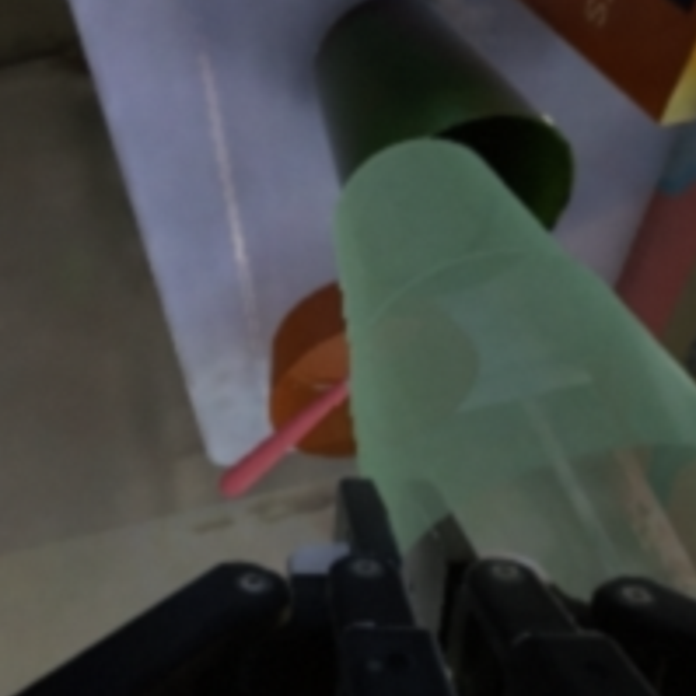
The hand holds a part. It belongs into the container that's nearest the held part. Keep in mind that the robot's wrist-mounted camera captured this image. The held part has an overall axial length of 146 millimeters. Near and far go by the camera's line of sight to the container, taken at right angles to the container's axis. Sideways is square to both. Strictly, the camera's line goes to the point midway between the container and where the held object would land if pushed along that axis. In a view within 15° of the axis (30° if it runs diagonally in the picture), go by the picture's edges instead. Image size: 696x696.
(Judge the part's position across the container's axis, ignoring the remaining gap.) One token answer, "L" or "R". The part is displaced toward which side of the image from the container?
L
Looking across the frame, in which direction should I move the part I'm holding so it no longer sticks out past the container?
To the right.
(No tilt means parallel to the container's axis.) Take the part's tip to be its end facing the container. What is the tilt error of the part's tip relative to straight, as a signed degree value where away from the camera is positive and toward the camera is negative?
+12°
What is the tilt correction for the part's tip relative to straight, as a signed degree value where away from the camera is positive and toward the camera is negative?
-12°
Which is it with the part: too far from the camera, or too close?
Too close to the camera, 19.7 mm.
